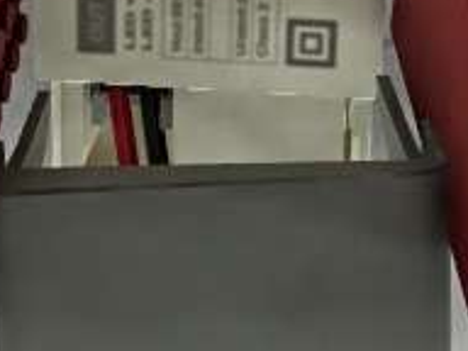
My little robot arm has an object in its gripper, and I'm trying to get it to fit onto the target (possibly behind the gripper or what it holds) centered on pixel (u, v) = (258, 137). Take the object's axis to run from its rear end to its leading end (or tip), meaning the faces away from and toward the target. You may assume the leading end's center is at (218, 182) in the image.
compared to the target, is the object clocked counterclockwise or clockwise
counterclockwise

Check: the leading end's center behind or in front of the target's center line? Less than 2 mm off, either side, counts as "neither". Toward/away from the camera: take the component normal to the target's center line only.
neither

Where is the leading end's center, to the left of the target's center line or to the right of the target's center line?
left

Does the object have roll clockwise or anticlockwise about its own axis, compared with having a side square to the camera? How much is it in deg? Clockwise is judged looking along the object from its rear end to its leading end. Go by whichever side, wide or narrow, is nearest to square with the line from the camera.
anticlockwise, 3°

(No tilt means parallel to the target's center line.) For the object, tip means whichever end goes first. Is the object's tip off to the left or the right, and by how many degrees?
The left, 5°

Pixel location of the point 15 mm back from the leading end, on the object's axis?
(217, 289)

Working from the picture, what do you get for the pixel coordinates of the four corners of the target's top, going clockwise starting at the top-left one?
(172, 80), (347, 88), (344, 193), (172, 184)

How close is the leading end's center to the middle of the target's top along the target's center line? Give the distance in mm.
10 mm

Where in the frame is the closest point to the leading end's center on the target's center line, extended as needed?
(254, 189)

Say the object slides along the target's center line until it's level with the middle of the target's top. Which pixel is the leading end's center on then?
(226, 131)
